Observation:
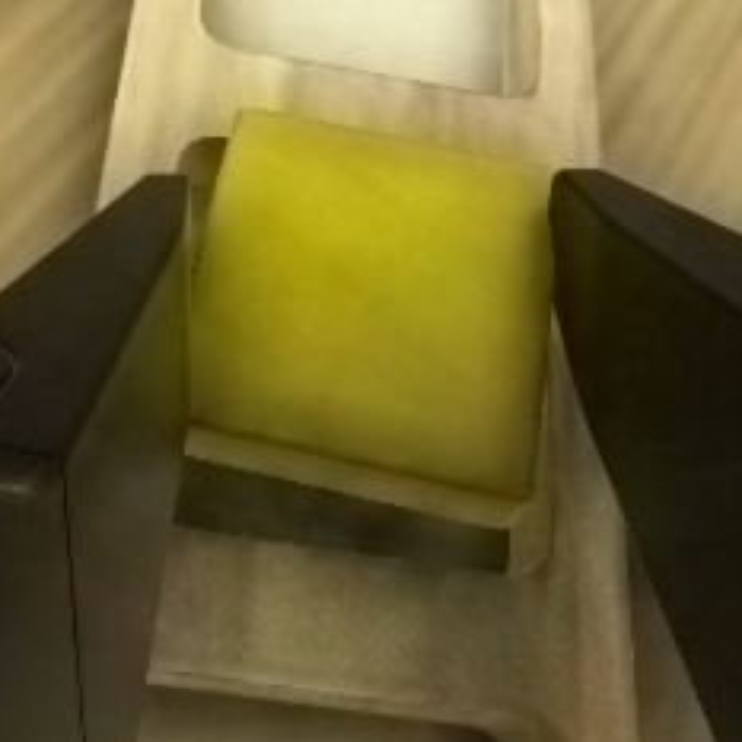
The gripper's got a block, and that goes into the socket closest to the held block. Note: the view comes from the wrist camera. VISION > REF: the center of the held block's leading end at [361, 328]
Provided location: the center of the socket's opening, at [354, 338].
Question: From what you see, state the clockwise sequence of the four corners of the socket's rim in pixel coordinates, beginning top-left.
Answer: [180, 129], [544, 192], [556, 583], [120, 518]
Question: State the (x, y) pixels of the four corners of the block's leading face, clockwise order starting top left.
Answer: [237, 154], [543, 217], [509, 535], [157, 451]
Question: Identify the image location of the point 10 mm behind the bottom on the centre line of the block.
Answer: [371, 285]
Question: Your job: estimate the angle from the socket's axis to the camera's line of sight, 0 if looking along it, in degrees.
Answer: 24
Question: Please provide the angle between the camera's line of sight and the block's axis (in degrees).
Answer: 22
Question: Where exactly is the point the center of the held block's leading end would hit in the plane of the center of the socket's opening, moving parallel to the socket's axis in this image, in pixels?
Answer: [353, 338]
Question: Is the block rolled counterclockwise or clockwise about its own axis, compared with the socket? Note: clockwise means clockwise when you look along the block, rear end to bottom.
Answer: Clockwise
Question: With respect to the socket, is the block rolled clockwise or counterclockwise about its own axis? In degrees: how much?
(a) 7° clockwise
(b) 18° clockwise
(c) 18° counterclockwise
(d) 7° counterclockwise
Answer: a
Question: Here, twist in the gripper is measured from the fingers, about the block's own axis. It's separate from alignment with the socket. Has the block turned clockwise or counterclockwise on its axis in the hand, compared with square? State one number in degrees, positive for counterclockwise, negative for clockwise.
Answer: -14
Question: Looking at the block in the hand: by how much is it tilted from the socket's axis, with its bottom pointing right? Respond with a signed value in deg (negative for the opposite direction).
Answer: 9
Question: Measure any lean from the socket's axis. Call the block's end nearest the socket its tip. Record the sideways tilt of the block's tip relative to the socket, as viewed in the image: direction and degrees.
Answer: Right, 9°
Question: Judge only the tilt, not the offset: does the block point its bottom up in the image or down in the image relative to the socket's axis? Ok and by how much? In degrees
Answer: 2° down
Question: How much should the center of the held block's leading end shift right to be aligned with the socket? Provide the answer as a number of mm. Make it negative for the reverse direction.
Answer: 0.0
